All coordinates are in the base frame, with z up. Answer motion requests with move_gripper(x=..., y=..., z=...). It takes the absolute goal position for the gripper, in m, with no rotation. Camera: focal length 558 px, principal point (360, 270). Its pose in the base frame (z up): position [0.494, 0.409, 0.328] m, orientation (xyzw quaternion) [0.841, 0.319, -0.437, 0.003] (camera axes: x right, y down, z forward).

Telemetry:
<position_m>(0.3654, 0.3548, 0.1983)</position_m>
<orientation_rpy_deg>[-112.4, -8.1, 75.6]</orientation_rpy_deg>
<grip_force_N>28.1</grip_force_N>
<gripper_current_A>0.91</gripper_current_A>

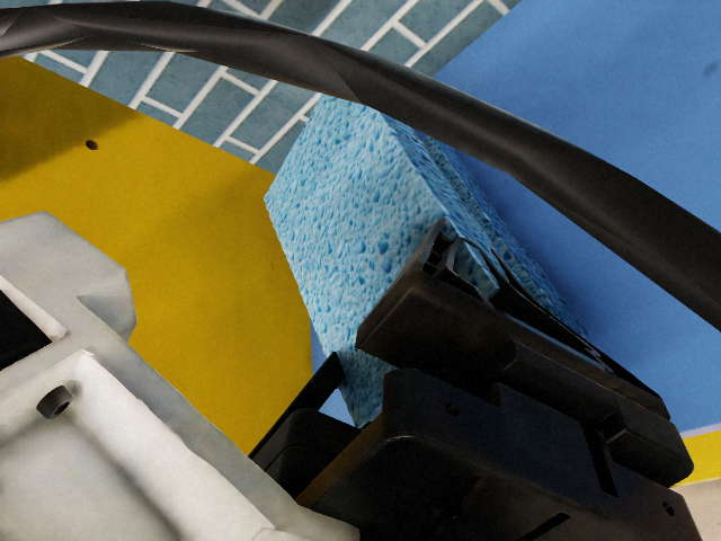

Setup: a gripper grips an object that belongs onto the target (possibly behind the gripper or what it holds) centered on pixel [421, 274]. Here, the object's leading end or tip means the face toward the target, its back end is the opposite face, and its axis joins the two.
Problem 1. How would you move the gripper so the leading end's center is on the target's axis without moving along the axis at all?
move_gripper(x=0.3635, y=0.3465, z=0.1983)

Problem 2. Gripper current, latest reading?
0.91 A

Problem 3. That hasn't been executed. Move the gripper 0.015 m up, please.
move_gripper(x=0.3654, y=0.3548, z=0.2133)
